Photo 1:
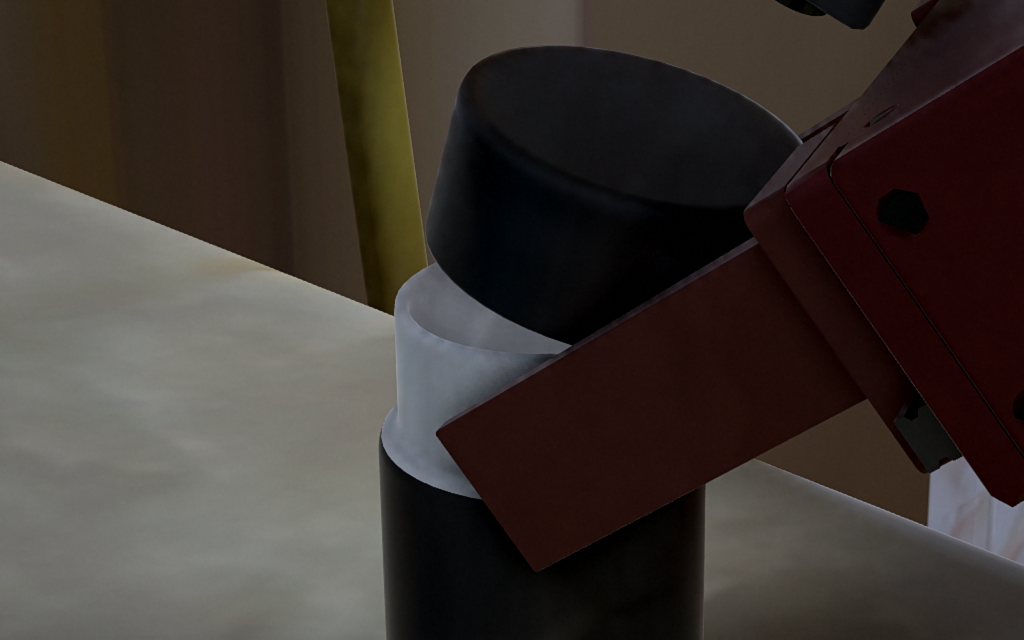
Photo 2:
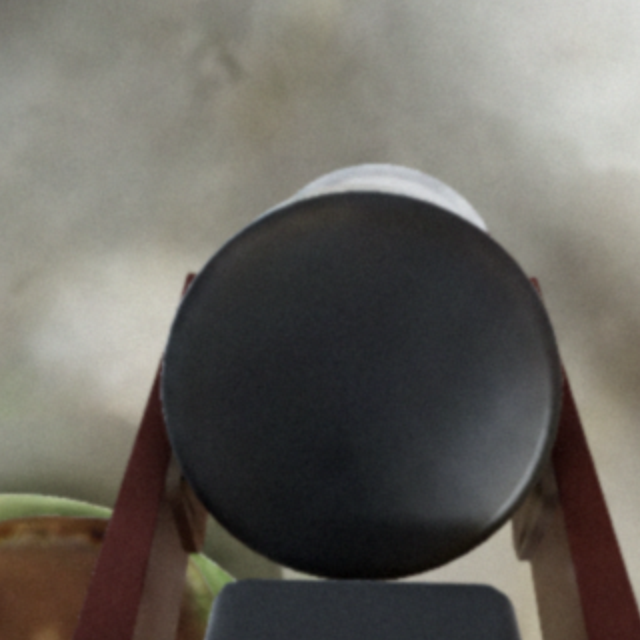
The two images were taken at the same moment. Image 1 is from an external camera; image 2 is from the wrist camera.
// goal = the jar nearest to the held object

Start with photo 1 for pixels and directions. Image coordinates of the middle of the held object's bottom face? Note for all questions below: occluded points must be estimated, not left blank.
[599, 266]
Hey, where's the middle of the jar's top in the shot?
[540, 297]
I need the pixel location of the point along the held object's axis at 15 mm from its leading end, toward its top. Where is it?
[626, 172]
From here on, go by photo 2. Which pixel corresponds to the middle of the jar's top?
[377, 286]
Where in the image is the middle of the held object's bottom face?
[359, 347]
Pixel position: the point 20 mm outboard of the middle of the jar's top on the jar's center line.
[381, 274]
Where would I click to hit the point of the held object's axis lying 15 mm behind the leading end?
[360, 377]
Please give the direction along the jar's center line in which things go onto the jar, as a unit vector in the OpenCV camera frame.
[0.02, 0.15, 0.99]
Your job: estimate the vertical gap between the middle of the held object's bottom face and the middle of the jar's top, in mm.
7.2 mm
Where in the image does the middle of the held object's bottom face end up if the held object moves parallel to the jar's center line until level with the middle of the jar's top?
[359, 347]
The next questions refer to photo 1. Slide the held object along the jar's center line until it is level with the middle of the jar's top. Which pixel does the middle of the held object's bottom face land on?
[599, 314]
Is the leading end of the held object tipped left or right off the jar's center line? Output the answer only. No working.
Left
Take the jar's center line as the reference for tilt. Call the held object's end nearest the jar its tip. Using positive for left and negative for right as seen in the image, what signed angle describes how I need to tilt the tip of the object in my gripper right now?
-14°
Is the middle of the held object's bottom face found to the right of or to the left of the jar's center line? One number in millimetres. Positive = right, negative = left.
8.4
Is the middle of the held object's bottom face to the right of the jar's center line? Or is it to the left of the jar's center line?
Right
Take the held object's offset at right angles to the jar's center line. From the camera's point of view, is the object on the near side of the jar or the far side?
The near side.
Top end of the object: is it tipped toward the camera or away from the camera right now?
toward
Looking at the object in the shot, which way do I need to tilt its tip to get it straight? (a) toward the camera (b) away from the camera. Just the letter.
a
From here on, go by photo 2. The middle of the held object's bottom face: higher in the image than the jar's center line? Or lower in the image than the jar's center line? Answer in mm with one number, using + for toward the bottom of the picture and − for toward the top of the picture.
10.0
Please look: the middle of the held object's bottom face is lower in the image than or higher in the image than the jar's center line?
Lower
